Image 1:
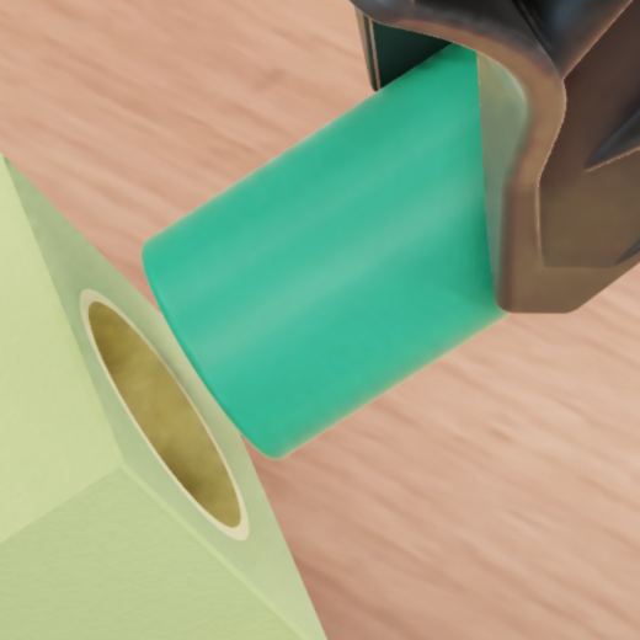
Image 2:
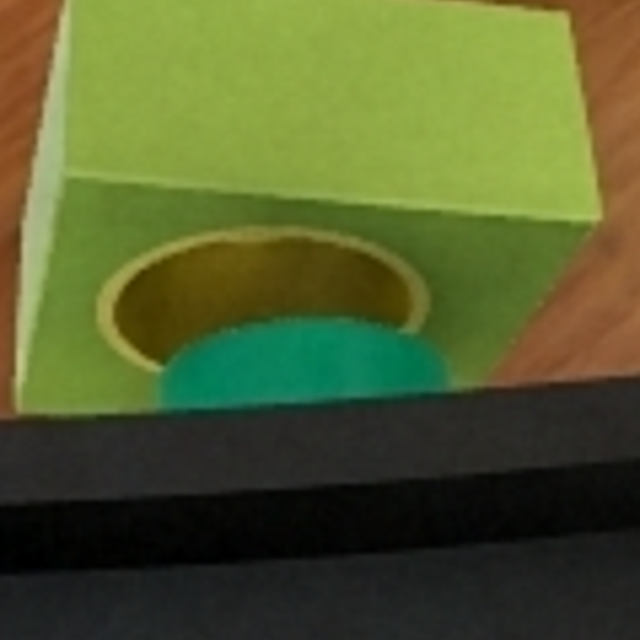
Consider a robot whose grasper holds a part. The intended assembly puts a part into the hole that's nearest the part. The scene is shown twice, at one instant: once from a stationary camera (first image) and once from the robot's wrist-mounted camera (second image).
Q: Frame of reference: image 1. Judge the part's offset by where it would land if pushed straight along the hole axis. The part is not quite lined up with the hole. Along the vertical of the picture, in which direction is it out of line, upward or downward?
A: Upward
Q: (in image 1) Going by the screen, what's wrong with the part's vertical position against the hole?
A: It's high
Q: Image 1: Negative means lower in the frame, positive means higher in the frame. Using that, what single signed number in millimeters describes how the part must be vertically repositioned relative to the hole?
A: -3.2 mm
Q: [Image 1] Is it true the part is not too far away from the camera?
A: No
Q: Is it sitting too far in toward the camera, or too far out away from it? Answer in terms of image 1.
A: Too far out away from it
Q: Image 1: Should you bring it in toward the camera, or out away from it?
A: In toward the camera
